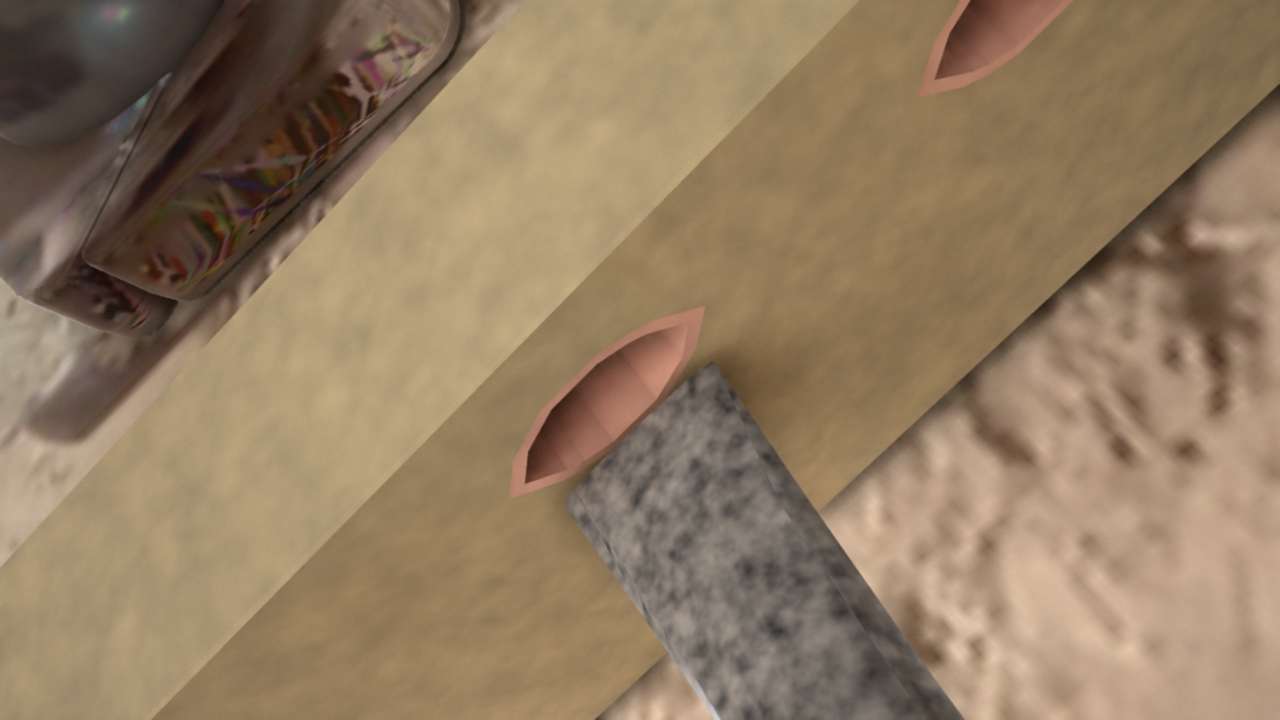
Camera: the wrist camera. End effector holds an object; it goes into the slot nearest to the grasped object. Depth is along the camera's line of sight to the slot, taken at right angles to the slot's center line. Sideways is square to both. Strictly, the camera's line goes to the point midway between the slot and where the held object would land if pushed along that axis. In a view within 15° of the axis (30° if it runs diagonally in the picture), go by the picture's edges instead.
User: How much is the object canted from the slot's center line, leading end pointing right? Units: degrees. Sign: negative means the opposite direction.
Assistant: 1
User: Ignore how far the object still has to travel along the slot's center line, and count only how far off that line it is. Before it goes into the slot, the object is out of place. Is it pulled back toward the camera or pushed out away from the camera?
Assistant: Pushed out
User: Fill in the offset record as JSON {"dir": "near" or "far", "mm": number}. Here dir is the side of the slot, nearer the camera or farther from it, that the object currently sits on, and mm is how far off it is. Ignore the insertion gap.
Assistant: {"dir": "far", "mm": 6}
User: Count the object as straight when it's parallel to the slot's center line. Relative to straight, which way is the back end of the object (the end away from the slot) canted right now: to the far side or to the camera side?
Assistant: Camera side
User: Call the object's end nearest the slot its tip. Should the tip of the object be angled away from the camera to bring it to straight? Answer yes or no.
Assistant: no
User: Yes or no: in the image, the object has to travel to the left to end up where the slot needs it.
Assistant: Yes
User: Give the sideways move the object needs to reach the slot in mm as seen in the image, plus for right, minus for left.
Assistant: -1 mm
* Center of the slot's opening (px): (605, 404)
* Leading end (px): (636, 432)
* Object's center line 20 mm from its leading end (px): (727, 563)
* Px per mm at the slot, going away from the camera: 5.2
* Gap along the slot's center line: 2 mm
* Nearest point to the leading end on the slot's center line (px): (613, 415)
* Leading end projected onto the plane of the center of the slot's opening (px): (628, 422)
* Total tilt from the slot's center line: 2 degrees
